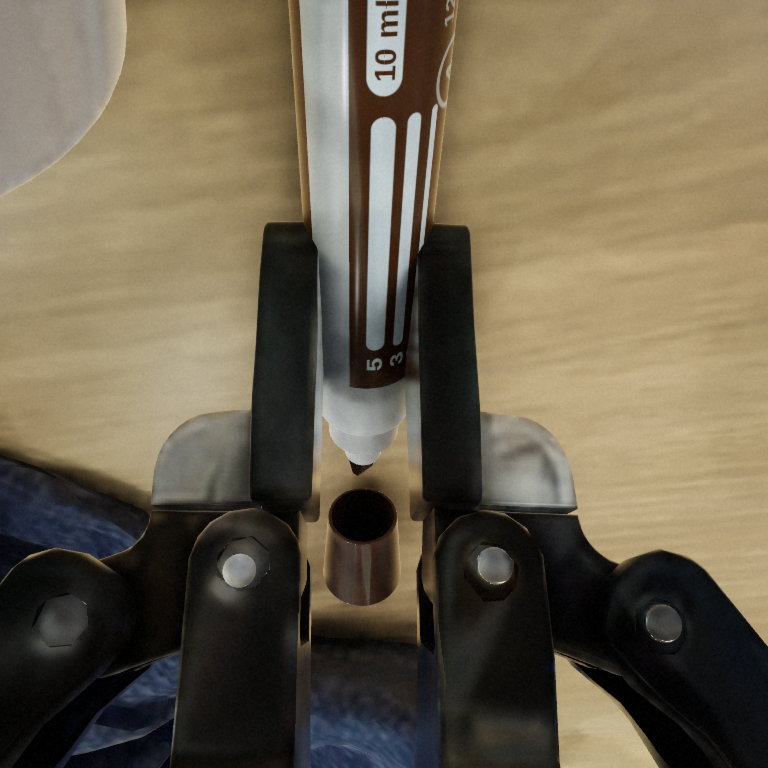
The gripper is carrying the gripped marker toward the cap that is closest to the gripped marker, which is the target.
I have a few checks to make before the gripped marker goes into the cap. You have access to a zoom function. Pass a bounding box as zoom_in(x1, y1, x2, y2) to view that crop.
zoom_in(200, 320, 500, 620)
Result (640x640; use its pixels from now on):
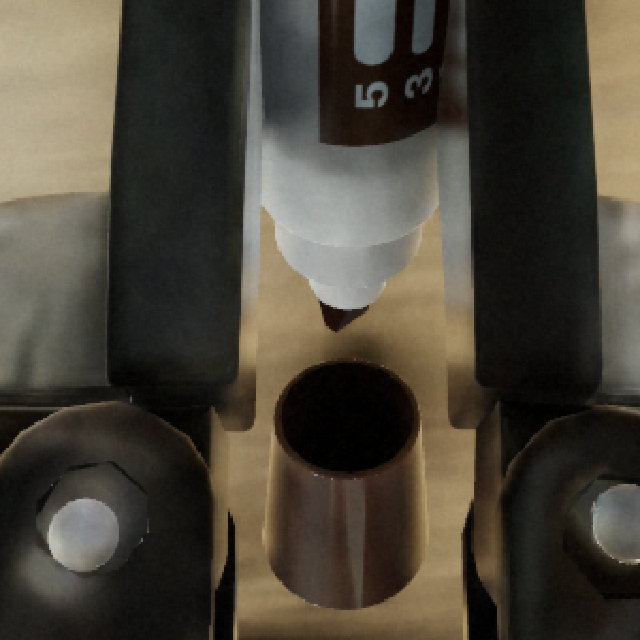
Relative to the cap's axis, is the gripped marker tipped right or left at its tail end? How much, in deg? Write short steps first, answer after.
Leading end at (350, 320)
30 mm back along its center line: (356, 87)
If it were straight, that would be at (353, 71)
The difference has a component of 2.7 px right
At about 13.06 px/mm, that's 2.7 / 13.06 = 0.2 mm
Its tail end leans asin(0.2 / 30) = 0° that way
=> 0 deg
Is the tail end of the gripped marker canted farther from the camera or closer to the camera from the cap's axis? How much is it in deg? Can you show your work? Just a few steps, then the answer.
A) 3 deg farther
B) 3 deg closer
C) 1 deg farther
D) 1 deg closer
If it were straight, the gripped marker would be seen about 39° from end-on
It's seen about 36° from end-on
Its tail end leans 39 - 36 = 3° closer to the camera, so its leading end points farther from the camera
=> B
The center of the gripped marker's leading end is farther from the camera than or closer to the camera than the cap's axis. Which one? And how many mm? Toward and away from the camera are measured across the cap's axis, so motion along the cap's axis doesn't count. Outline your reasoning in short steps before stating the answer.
Leading end at (350, 320), cap at (347, 415)
Gap along the axis ≈ 22.5 mm
Pushed straight in, it lands at (348, 462)
Its miss has a component of 46.6 px closer to the camera
Scale that way ≈ 8.14 px/mm
Offset = 46.6 / 8.14 = 5.7 mm
=> Closer, 5.7 mm
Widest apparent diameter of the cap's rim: 134 px
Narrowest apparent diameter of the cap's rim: 109 px
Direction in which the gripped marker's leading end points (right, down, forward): [-0.04, 0.68, 0.73]
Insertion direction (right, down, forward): [-0.03, 0.72, 0.69]
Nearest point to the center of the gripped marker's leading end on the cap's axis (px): (349, 273)
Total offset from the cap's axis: 5.7 mm
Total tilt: 3 deg
